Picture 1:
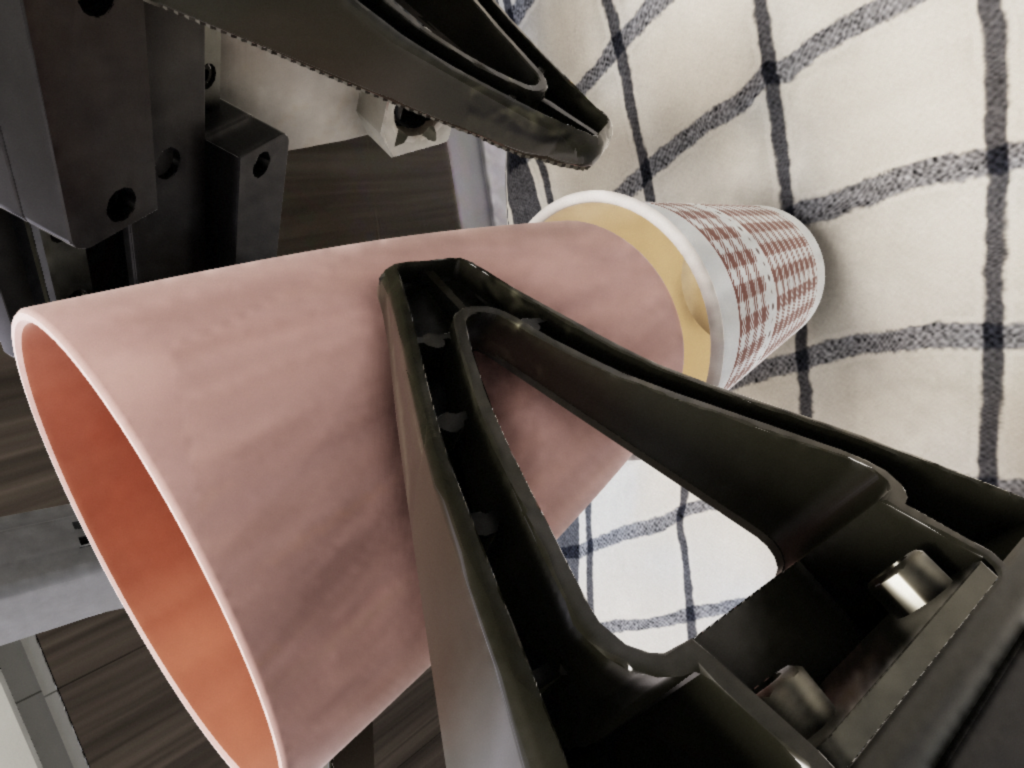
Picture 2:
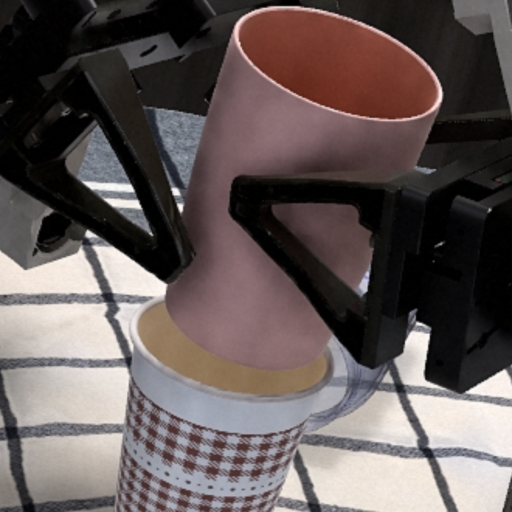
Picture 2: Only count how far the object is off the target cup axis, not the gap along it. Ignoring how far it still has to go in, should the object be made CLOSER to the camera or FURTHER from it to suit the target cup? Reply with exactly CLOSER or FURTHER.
CLOSER
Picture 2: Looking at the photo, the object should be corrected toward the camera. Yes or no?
Yes
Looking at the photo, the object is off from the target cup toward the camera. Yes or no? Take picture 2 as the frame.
No
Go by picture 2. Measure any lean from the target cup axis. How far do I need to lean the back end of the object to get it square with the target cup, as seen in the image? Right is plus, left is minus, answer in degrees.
-5°
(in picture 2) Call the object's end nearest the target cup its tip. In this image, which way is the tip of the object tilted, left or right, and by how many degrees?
Left, 5 degrees
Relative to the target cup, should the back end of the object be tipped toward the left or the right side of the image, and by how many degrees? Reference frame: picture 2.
Toward the left side, 5 degrees
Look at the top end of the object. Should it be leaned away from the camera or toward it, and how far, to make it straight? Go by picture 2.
Away from the camera, 3 degrees
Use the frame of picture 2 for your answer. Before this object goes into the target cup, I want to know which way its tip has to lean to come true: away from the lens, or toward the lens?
Toward the lens
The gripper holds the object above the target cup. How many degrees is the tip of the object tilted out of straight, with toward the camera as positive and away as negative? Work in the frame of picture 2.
-3°
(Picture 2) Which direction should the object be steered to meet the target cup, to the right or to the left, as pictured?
It should be steered to the left.
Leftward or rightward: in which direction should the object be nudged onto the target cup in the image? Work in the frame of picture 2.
Leftward
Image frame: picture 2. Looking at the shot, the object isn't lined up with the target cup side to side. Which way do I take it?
Left
